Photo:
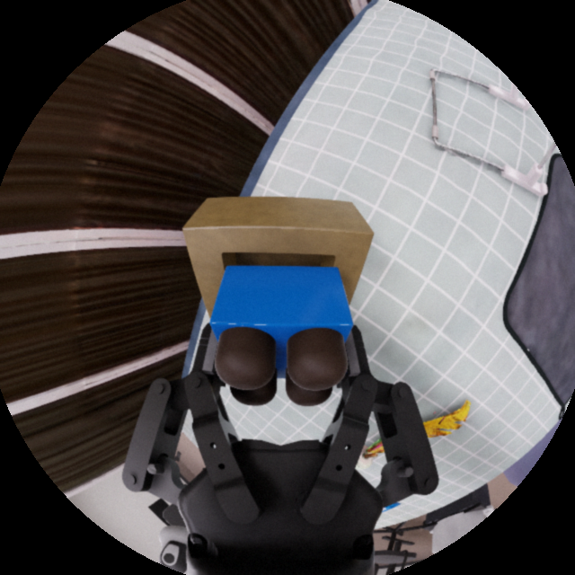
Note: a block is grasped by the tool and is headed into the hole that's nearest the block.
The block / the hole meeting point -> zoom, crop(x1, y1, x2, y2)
crop(140, 180, 380, 420)
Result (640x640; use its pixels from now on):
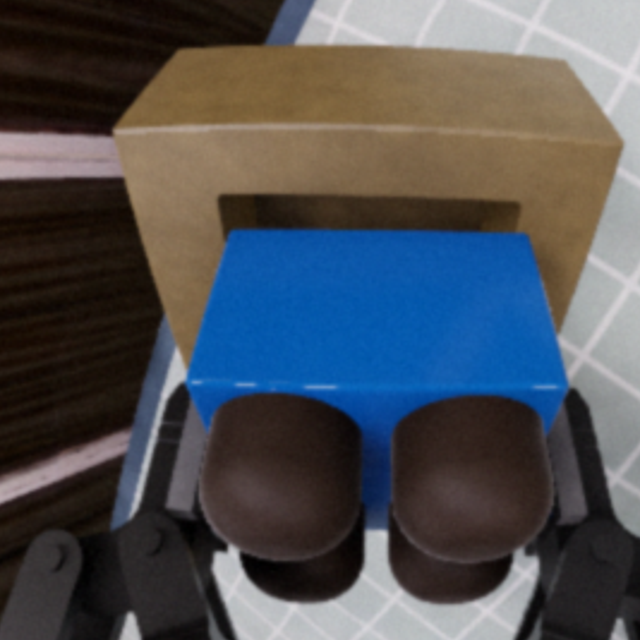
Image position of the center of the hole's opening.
(366, 305)
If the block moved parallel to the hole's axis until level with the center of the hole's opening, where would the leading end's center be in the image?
(378, 317)
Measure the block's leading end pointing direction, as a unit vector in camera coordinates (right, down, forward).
[-0.01, -0.70, 0.71]
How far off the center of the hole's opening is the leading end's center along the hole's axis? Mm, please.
4 mm
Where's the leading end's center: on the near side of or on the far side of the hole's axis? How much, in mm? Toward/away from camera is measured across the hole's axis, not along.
Far side, 4 mm
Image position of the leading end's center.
(378, 331)
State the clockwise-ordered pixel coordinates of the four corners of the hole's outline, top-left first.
(216, 194), (522, 201), (477, 385), (254, 380)
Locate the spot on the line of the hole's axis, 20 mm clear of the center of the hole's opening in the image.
(365, 372)
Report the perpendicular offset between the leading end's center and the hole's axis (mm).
5 mm
